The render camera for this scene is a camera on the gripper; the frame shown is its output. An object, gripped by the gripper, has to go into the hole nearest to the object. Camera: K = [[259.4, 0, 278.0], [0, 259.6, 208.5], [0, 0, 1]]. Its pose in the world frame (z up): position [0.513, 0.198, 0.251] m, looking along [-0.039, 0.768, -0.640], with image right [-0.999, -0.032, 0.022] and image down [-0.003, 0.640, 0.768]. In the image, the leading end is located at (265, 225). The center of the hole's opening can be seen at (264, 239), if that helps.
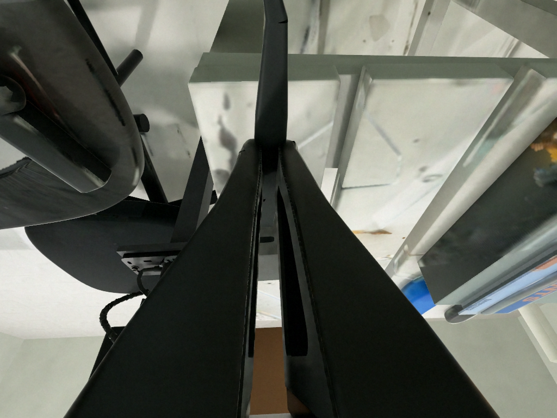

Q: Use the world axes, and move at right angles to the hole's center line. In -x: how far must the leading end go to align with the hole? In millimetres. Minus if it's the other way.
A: -1
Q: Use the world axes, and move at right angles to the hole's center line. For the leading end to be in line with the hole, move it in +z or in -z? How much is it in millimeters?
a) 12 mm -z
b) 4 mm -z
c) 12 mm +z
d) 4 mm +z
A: d
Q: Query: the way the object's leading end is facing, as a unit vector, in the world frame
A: [0.03, 0.99, -0.16]
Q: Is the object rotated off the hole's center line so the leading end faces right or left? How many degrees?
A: 6° left
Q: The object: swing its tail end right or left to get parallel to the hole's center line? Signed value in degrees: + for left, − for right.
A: 6
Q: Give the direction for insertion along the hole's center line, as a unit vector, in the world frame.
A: [-0.11, 0.99, 0.00]
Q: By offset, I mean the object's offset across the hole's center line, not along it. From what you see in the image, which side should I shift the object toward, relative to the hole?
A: The left
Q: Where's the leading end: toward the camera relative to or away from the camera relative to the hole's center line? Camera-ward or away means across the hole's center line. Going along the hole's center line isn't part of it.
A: Away
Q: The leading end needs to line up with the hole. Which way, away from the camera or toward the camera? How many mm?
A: 3 mm toward
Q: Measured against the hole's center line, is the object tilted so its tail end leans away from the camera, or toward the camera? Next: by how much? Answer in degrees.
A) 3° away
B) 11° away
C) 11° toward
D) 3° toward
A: C
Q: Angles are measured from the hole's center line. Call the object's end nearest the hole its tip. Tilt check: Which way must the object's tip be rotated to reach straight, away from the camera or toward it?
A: The tip must be rotated 11° toward the camera.
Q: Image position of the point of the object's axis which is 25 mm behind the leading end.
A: (266, 197)
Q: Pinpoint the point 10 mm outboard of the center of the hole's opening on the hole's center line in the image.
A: (262, 228)
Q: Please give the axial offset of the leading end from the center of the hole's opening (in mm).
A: 7
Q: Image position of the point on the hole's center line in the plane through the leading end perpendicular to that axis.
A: (262, 231)
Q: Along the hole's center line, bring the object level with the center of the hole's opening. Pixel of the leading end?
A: (267, 233)
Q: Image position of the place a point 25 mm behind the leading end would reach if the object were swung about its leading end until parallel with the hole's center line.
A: (258, 189)
